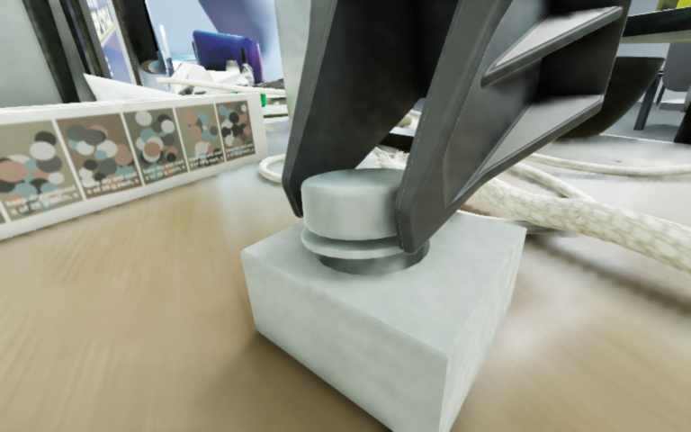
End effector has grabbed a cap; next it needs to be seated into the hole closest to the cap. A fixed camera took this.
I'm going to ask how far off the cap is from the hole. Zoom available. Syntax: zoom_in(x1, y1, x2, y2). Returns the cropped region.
zoom_in(190, 120, 470, 400)
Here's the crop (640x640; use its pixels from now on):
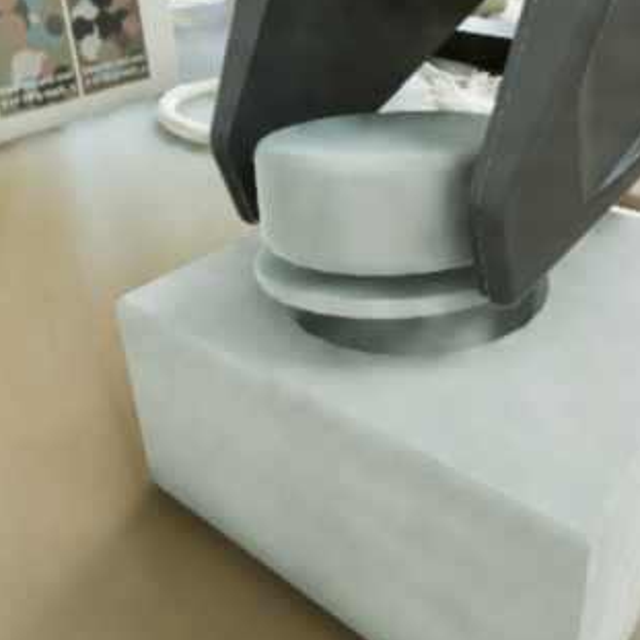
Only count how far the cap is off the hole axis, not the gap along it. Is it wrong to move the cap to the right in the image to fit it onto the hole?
No
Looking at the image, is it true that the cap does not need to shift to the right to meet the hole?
No
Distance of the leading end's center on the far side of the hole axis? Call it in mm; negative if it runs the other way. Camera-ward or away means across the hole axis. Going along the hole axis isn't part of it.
-4.5
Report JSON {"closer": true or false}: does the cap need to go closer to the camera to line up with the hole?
{"closer": false}
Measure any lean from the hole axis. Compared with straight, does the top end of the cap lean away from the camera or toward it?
away
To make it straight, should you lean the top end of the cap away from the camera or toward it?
toward
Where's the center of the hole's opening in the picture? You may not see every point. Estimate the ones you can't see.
(413, 276)
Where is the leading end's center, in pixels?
(397, 259)
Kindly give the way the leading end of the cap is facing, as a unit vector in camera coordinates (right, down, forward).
[0.05, 0.96, 0.29]
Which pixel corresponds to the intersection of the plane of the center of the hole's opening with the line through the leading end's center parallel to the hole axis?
(398, 296)
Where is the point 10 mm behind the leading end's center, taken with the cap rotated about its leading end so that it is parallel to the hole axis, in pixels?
(396, 172)
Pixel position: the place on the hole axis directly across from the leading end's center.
(413, 241)
